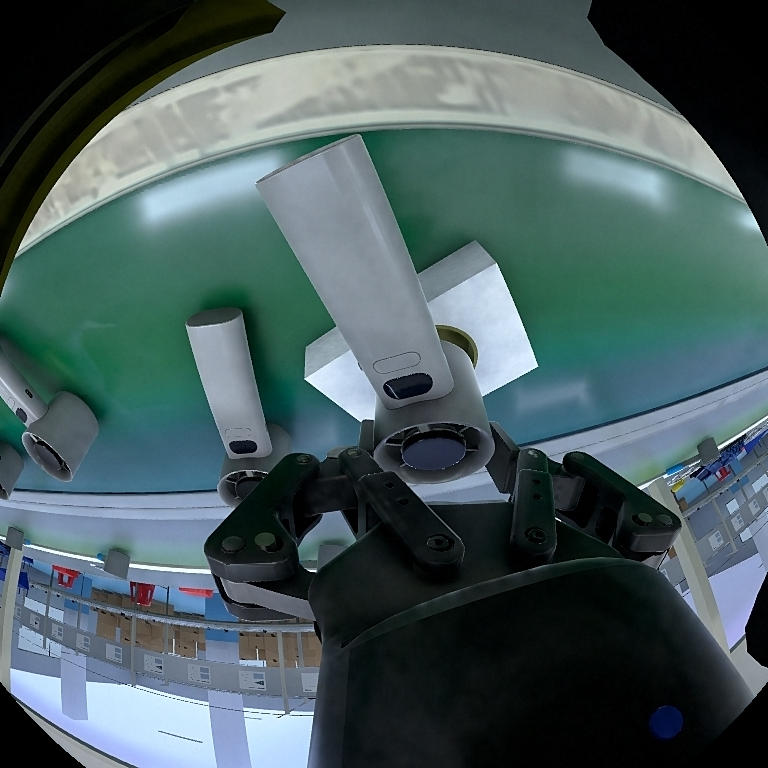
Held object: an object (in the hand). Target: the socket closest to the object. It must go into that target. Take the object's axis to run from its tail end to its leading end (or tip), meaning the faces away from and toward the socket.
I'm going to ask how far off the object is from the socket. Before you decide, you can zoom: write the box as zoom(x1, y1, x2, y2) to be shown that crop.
zoom(340, 250, 570, 480)
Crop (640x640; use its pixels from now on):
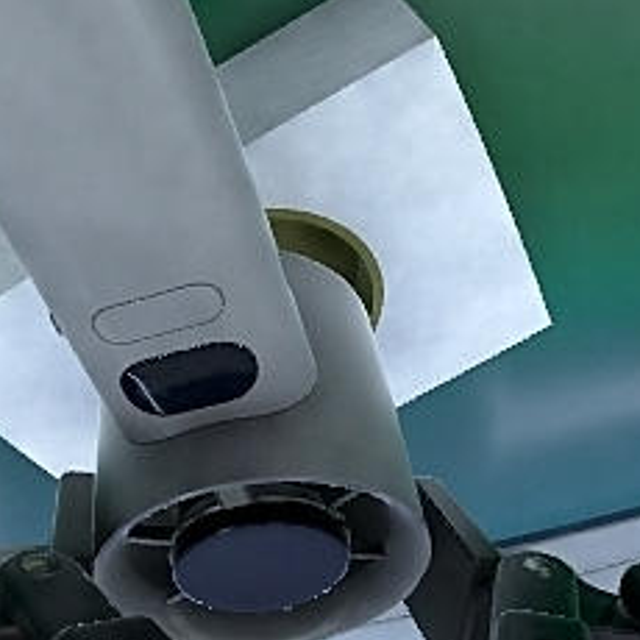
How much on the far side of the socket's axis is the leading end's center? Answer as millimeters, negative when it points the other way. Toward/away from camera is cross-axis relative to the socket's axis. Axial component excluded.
-3.0
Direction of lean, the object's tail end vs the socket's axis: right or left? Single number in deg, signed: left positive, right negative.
7.8
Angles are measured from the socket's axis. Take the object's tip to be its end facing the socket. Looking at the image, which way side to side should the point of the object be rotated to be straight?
Left
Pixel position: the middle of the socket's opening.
(245, 326)
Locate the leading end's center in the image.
(237, 349)
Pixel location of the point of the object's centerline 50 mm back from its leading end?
(260, 559)
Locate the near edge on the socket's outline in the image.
(213, 227)
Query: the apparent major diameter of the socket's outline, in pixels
269 px
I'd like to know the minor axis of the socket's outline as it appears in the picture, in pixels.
187 px
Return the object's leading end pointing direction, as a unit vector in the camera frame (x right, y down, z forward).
[0.00, -0.73, 0.68]
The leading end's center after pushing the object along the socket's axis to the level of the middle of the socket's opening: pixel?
(228, 322)
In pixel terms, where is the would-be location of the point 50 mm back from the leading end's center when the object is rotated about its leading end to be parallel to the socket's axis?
(301, 555)
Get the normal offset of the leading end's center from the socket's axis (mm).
4.4 mm
